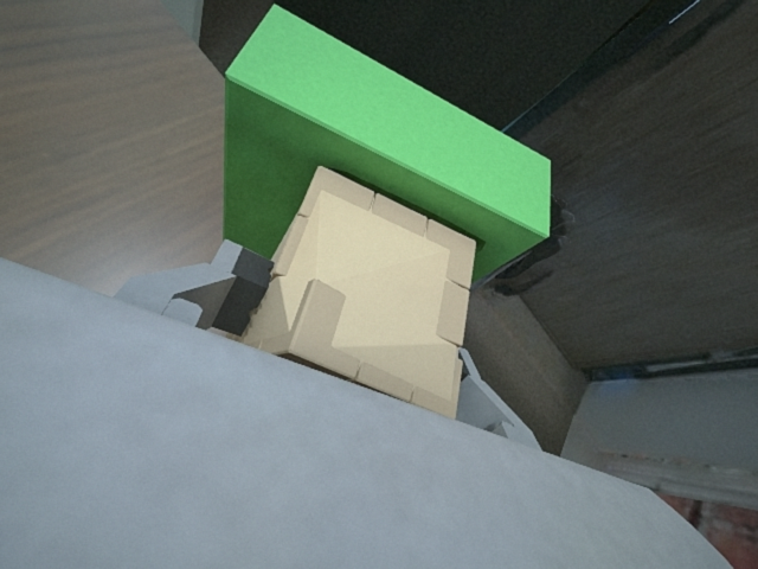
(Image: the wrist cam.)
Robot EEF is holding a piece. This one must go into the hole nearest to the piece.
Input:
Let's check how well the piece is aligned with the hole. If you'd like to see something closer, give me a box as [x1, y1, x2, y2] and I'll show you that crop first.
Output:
[60, 0, 470, 410]
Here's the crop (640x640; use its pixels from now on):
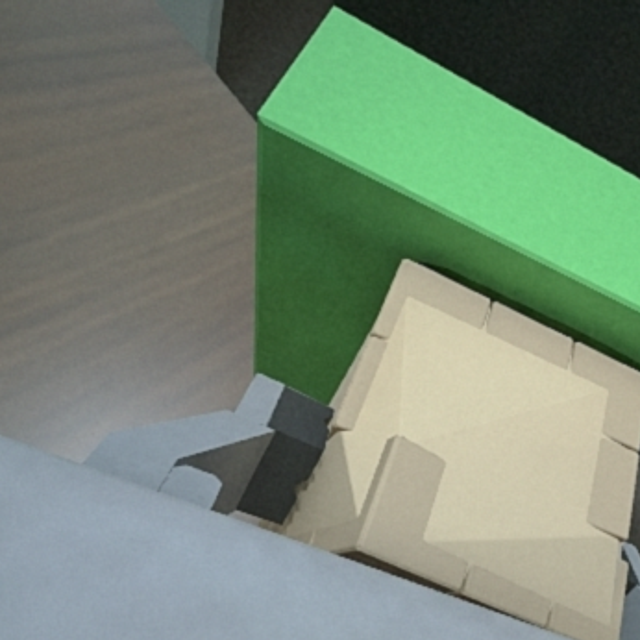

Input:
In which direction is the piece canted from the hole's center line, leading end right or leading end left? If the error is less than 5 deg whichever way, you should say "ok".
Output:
ok
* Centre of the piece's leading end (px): (483, 380)

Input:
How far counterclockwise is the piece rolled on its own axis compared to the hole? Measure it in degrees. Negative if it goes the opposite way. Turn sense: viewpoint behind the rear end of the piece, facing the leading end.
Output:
-1

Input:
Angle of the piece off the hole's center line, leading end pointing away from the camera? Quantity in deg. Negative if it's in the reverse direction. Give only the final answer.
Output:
-1

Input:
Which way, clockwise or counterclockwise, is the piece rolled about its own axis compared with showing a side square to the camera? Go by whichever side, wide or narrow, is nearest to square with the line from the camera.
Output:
Clockwise

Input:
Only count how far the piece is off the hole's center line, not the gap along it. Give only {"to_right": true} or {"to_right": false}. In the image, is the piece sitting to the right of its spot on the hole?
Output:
{"to_right": false}

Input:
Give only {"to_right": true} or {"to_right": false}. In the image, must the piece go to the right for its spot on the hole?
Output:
{"to_right": true}
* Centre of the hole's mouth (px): (497, 385)
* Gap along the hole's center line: 2.8 mm
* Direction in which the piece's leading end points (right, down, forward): [0.23, -0.86, 0.45]
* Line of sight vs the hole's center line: 57 deg
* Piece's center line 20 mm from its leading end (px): (461, 455)

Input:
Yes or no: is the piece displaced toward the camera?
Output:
Yes

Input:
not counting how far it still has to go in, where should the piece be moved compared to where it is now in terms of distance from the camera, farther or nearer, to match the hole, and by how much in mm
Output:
farther, 4.5 mm
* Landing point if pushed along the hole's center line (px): (486, 371)
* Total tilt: 1 deg
